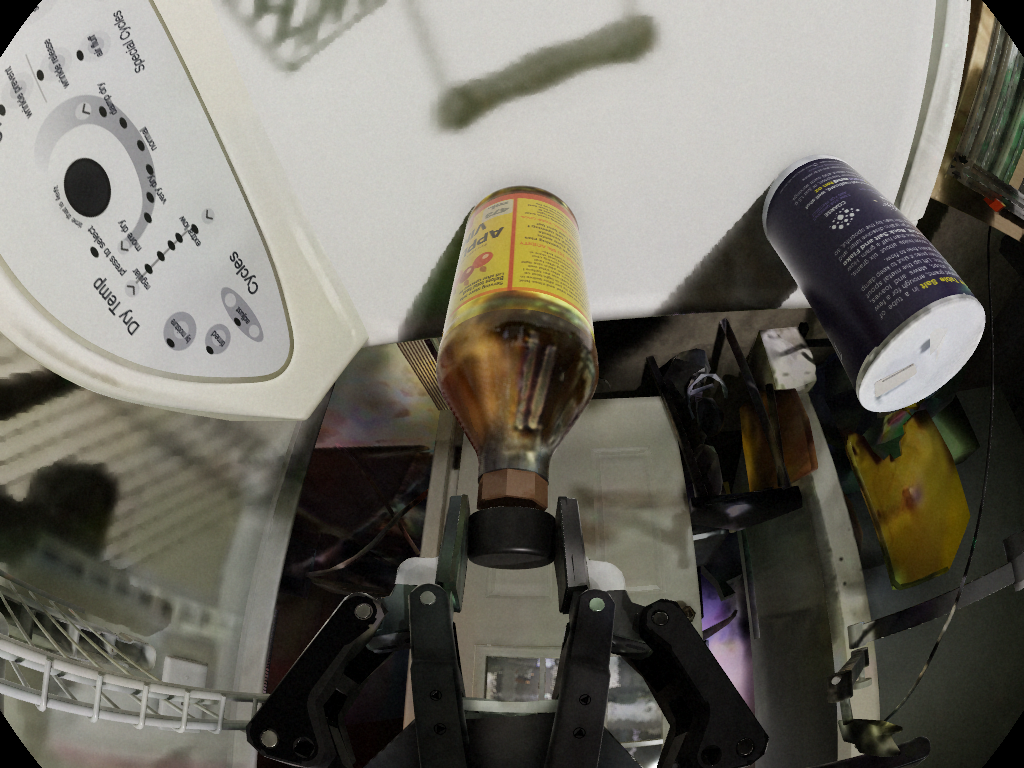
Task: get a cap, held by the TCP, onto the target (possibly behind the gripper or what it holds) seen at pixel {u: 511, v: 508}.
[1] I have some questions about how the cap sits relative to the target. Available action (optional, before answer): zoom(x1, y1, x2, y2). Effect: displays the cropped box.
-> zoom(440, 460, 600, 620)
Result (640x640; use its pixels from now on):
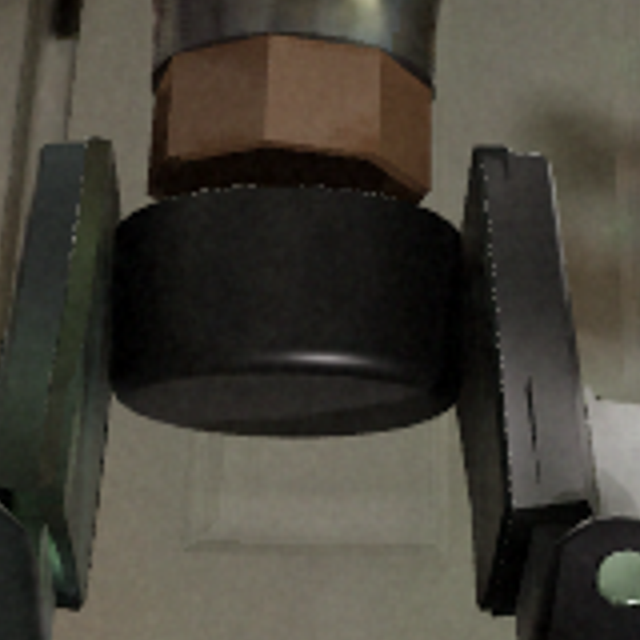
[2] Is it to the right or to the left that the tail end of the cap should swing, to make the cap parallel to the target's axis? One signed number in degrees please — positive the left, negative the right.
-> 1.0
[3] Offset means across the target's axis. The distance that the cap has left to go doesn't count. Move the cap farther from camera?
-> No
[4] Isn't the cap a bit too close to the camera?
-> No
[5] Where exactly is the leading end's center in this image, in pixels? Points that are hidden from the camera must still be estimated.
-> [287, 241]
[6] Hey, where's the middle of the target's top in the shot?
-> [286, 194]
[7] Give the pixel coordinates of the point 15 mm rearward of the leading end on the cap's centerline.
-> [284, 403]
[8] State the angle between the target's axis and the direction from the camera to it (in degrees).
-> 69.6 degrees
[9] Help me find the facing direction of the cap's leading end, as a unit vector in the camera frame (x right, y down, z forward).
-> [0.02, -0.80, 0.60]
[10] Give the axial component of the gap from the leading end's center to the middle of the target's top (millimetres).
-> 4 mm
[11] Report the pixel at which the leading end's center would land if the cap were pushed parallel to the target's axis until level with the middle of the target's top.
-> [289, 203]
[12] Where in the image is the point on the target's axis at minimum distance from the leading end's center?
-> [285, 232]
